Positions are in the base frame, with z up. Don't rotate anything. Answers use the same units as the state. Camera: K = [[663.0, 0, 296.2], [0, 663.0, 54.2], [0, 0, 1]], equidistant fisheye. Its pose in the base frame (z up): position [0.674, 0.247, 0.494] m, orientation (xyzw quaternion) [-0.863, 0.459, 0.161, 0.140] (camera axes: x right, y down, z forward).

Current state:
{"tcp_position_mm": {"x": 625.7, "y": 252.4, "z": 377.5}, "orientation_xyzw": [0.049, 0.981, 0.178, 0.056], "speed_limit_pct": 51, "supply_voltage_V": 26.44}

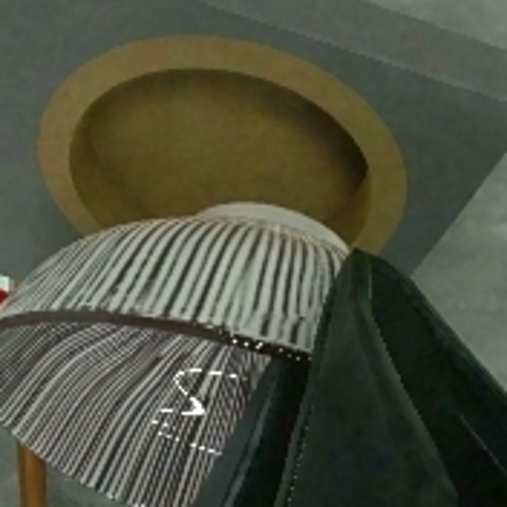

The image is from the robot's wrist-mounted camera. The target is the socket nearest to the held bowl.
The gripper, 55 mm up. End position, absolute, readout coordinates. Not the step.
{"x": 625.7, "y": 252.4, "z": 432.5}

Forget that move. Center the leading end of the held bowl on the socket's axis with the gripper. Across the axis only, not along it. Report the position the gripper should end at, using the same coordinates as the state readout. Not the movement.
{"x": 639.0, "y": 266.9, "z": 396.5}

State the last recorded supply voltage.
26.44 V
